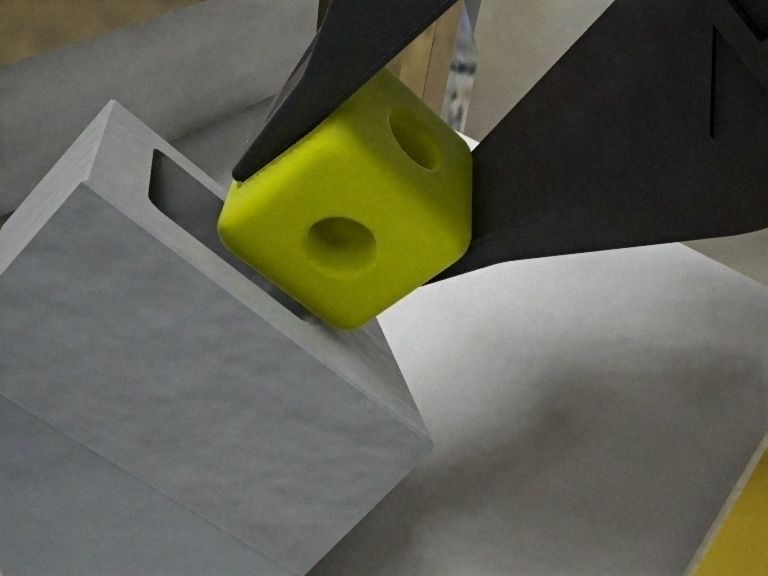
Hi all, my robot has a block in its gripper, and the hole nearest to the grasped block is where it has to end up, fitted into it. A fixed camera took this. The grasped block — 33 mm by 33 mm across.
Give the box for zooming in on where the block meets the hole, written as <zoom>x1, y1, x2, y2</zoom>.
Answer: <zoom>0, 70, 410, 480</zoom>
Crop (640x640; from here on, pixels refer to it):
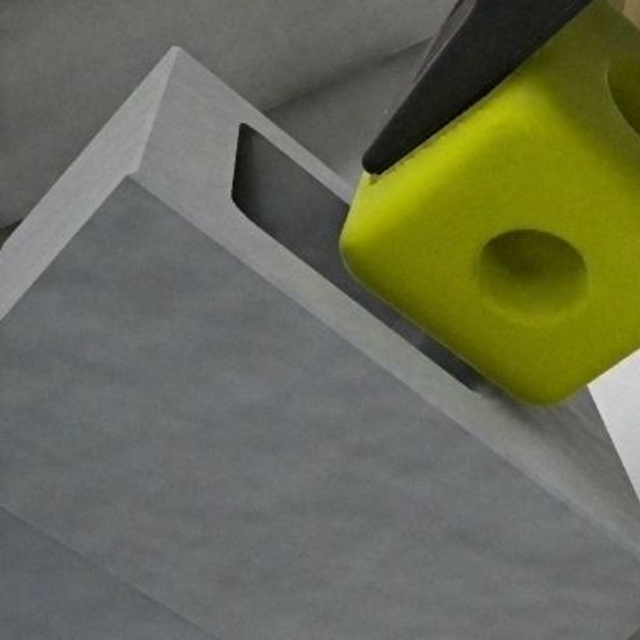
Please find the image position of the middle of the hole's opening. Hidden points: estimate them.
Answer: (356, 252)
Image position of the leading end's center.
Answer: (456, 262)
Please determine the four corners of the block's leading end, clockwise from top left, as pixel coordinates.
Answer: (381, 109), (563, 258), (536, 424), (323, 267)
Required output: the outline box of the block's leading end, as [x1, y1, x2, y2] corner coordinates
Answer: [323, 109, 563, 424]
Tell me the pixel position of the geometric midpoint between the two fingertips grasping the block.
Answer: (489, 224)
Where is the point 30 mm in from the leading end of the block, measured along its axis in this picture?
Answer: (629, 122)
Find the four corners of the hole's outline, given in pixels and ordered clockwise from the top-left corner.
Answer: (240, 117), (451, 287), (485, 401), (229, 205)
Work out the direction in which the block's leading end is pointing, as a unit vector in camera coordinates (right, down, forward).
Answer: [-0.70, 0.49, 0.52]
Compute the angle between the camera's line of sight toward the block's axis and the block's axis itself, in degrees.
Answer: 56°
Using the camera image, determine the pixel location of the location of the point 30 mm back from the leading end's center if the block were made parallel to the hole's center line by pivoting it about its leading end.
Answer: (624, 82)
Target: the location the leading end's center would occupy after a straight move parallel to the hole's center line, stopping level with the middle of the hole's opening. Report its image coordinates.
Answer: (424, 297)
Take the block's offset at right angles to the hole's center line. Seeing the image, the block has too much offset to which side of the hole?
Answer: The right
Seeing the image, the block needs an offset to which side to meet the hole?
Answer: The left
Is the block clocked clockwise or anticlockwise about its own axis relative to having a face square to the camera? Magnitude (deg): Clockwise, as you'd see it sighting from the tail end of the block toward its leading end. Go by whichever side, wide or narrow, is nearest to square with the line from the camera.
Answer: anticlockwise, 22°
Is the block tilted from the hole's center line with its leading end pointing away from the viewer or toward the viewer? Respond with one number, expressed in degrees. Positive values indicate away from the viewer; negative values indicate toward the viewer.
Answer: 23
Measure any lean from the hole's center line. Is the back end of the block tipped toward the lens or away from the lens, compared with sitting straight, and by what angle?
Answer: Toward the lens, 23°
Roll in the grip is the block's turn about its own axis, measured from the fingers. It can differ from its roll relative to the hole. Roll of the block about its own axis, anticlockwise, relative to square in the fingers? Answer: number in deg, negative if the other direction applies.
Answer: 2
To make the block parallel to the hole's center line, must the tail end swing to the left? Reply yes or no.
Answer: yes
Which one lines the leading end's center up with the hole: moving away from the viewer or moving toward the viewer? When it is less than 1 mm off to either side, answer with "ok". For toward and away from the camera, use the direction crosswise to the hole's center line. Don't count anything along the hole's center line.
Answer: toward
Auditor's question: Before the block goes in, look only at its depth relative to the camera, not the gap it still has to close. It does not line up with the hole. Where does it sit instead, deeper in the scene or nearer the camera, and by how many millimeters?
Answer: Deeper in the scene, 6 mm
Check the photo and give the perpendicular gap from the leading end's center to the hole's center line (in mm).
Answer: 12 mm
